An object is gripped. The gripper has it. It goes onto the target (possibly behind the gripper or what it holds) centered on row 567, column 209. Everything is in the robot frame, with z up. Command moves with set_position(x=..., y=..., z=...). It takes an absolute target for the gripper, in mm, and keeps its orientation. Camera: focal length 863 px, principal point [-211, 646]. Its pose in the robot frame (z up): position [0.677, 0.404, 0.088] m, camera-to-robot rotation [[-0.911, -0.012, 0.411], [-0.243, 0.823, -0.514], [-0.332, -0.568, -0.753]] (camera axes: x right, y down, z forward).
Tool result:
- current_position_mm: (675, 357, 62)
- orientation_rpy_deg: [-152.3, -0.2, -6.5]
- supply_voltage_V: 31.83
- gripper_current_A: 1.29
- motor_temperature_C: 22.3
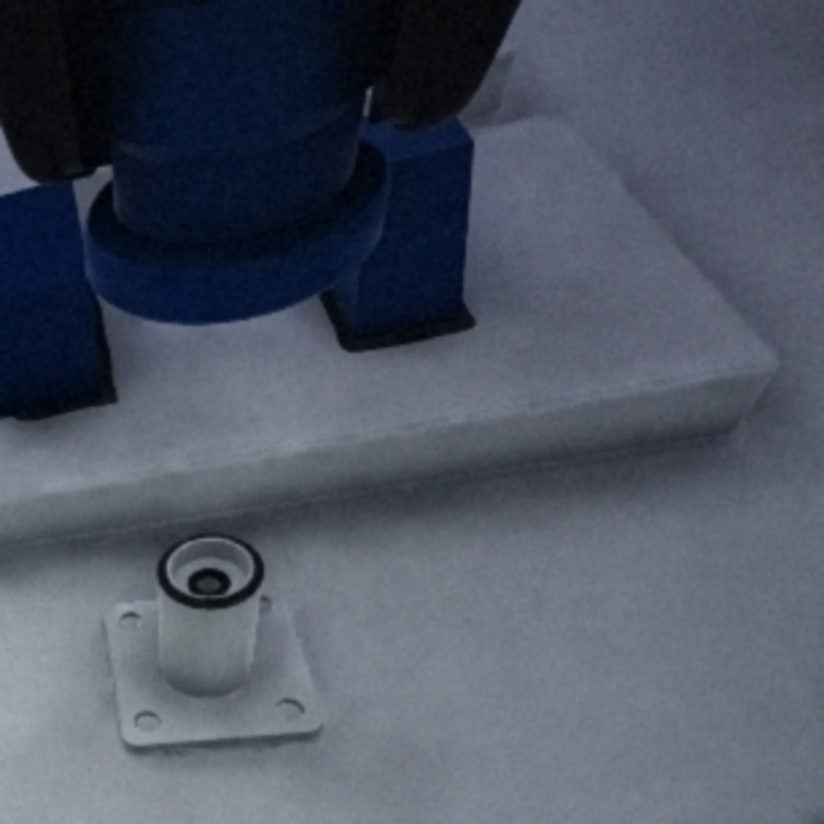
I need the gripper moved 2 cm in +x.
set_position(x=695, y=357, z=62)
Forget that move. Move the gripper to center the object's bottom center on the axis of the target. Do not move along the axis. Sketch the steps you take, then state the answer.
Now at (675, 357, 62)
Move by (0, -4, 0)
x: 675 + 0 = 675
y: 357 - 4 = 353
z: 62 + 0 = 62
Answer: set_position(x=675, y=353, z=62)
